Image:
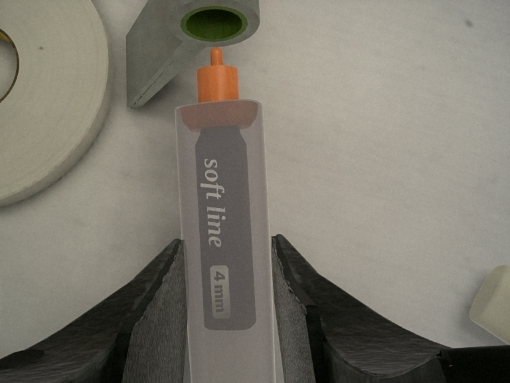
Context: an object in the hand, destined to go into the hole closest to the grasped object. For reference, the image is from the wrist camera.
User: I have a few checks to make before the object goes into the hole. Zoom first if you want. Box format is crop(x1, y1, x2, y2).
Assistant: crop(70, 0, 340, 270)
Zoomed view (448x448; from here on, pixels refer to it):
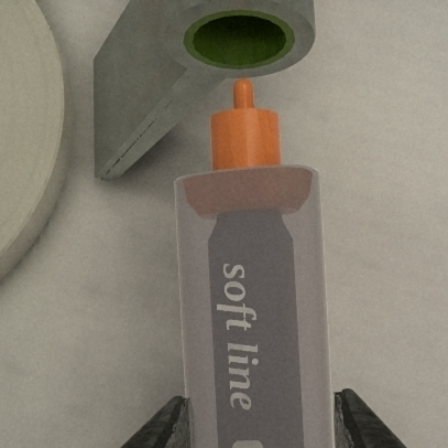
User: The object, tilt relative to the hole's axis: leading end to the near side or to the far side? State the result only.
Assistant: Near side
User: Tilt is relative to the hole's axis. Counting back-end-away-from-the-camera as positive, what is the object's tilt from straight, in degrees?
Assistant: 10.2 degrees
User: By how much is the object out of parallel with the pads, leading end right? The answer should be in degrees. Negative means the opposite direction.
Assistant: -0.2
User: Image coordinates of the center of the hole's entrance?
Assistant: (239, 41)
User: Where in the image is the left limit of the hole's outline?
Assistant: (192, 42)
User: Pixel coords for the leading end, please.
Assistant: (242, 78)
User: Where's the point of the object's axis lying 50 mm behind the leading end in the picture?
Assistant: (258, 371)
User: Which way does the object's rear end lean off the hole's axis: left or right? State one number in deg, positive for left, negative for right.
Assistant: -0.2
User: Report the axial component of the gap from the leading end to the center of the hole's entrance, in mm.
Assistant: 6.8 mm
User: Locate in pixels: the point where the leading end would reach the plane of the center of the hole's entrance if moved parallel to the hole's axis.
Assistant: (240, 42)
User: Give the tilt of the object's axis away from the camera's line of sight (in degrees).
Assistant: 72.2°
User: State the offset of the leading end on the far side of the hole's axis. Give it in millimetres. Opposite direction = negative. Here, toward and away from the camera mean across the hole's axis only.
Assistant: +0.4
